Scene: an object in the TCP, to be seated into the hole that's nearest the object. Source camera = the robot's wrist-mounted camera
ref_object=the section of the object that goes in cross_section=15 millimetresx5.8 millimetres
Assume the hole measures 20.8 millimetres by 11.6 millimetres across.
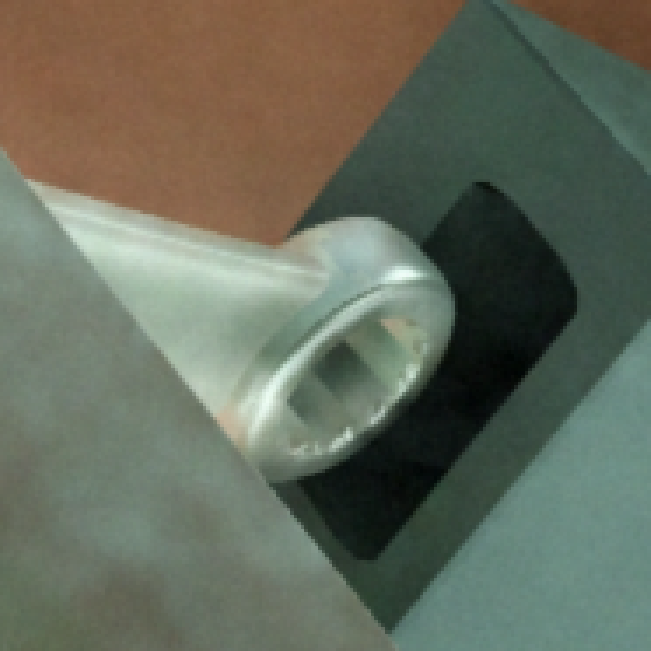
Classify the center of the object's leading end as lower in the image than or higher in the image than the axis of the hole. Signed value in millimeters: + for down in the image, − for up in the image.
0.4
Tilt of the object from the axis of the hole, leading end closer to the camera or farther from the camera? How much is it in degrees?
Farther, 13°
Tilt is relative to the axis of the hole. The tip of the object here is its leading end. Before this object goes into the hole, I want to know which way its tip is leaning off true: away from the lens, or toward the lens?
Away from the lens
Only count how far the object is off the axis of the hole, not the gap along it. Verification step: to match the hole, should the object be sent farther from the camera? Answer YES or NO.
NO
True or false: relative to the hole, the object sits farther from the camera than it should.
True
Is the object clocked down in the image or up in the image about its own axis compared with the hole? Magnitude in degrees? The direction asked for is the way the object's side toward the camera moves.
Up, 1°
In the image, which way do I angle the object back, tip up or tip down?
Tip down
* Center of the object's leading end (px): (389, 367)
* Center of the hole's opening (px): (423, 370)
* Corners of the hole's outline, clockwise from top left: (484, 165), (592, 295), (361, 577), (269, 438)
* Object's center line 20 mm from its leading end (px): (189, 317)
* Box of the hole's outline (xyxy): [269, 165, 592, 577]
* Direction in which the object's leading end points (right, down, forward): [0.49, 0.17, 0.86]
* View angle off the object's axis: 30°
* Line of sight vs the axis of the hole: 43°
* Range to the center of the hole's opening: 14.3 cm
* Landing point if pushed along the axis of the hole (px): (409, 373)
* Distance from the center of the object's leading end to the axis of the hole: 1.0 mm
